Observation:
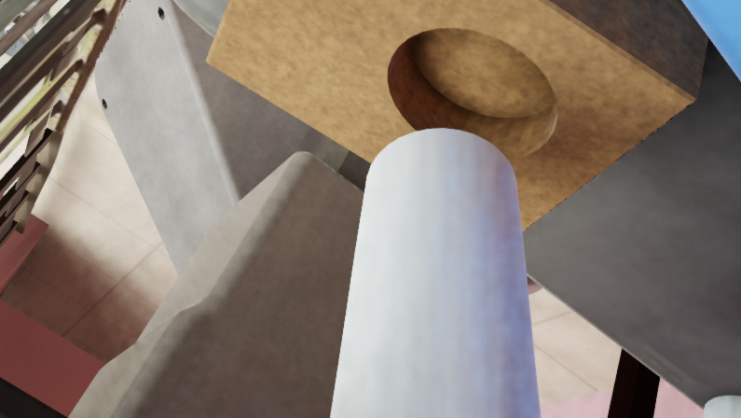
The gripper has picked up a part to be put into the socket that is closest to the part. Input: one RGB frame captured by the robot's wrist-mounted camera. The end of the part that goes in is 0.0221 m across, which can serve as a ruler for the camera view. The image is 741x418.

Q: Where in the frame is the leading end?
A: (441, 188)
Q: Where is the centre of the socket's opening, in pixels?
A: (470, 99)
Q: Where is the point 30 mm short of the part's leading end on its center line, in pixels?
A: (437, 348)
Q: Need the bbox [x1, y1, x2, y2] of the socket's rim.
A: [387, 28, 557, 160]
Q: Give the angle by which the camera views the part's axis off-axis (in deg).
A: 38 deg
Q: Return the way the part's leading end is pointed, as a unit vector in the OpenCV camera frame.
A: [0.04, -0.58, 0.81]
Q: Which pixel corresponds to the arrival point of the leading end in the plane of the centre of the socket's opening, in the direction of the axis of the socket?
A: (475, 108)
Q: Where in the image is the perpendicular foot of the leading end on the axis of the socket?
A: (434, 178)
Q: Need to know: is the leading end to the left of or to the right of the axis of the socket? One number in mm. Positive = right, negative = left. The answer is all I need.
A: 1.4
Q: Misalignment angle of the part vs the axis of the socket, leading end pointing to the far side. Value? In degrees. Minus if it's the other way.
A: 17
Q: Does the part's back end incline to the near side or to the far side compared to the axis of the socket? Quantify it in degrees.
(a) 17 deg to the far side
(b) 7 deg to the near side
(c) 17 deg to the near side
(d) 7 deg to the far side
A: c
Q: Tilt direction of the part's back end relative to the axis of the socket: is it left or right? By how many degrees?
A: right, 13 deg
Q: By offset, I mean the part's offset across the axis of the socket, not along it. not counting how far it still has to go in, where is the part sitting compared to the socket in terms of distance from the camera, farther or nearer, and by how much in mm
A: farther, 1.5 mm
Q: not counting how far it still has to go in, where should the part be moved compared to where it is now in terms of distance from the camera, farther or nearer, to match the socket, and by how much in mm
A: nearer, 1.5 mm
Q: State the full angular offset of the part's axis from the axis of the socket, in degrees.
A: 22 deg
